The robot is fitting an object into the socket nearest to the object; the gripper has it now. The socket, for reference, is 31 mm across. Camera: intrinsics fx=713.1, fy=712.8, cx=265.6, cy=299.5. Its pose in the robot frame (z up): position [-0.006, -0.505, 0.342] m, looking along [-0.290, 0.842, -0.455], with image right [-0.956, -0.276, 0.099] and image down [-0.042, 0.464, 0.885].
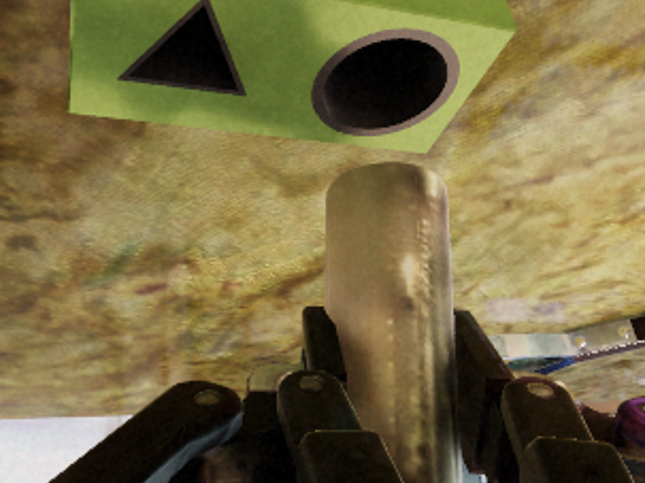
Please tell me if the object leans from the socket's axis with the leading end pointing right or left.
Right
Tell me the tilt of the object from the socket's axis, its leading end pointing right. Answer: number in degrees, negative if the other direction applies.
9
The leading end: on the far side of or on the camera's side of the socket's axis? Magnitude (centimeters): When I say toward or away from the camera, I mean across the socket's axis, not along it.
Far side, 1.16 cm
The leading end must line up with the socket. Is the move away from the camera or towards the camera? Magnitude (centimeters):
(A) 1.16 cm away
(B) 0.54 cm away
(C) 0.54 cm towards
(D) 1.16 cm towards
D
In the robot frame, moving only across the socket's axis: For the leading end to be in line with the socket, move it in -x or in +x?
+x
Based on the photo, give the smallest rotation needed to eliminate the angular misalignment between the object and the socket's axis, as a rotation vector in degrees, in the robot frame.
[8, -6, 0]
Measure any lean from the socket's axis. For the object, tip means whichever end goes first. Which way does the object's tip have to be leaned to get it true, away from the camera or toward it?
Away
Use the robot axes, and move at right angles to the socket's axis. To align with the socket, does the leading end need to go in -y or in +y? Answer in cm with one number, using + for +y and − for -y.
-1.27
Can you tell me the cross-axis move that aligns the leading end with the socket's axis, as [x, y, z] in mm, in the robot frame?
[1.6, -12.7, 0.0]
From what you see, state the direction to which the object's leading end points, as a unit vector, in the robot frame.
[-0.11, -0.13, -0.99]
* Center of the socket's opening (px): (384, 87)
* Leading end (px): (385, 193)
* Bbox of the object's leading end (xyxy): [326, 160, 446, 220]
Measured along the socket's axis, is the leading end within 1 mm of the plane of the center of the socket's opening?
No
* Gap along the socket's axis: 2.30 cm
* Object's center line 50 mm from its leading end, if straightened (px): (425, 380)
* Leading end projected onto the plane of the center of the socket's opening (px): (370, 122)
